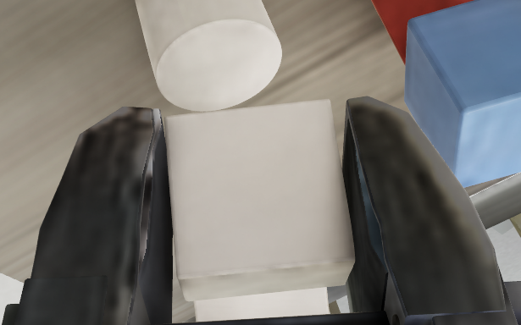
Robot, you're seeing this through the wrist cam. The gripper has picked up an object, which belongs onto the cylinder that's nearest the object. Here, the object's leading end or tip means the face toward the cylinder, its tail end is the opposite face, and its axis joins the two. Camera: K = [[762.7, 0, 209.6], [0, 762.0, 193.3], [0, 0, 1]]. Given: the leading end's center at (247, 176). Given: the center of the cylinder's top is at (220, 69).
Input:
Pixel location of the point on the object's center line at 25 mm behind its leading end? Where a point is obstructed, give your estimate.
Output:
(262, 293)

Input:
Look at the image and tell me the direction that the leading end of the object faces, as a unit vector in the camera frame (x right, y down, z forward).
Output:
[-0.09, -0.92, 0.37]

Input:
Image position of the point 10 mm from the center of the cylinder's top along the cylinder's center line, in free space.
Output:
(230, 99)

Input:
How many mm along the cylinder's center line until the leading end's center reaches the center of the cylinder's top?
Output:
31 mm

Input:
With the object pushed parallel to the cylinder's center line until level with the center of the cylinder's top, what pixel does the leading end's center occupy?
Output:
(213, 72)

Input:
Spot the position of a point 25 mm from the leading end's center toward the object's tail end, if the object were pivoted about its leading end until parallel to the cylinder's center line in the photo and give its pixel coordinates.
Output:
(281, 277)

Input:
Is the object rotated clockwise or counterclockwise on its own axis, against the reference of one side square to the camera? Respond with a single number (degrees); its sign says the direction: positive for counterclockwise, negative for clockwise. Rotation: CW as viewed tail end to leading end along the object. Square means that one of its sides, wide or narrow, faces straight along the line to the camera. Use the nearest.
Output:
-2

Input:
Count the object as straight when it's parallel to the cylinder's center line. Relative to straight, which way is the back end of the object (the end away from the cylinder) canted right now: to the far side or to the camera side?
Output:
Far side

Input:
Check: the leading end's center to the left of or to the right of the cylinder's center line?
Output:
Left

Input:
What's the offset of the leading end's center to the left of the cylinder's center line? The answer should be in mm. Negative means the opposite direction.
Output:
2

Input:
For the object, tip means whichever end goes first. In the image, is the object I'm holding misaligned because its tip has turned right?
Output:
Yes
